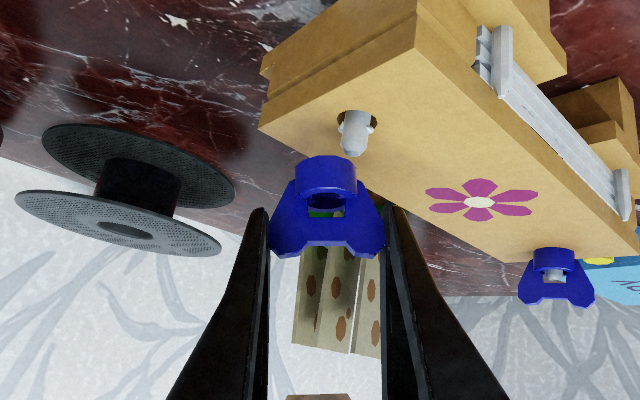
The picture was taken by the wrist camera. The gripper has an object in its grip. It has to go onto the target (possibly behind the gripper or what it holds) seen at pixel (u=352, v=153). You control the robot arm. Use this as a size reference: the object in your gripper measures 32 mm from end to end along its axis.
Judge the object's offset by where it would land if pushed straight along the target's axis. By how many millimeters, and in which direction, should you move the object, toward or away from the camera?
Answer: 3.7 mm toward the camera

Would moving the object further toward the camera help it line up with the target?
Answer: Yes

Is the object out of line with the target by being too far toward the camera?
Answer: No

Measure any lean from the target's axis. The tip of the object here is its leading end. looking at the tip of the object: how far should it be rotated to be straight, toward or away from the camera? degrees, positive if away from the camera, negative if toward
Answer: -3°

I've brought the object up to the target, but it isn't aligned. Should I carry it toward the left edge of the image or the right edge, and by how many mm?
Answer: The right edge, 8.4 mm

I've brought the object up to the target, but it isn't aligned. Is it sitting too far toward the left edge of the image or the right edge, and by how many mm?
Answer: The left edge, 8.4 mm

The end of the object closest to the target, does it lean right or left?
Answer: It leans left.

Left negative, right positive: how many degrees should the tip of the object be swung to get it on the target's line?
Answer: 10°

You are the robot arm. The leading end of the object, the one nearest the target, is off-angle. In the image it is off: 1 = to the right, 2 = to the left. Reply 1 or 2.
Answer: 2
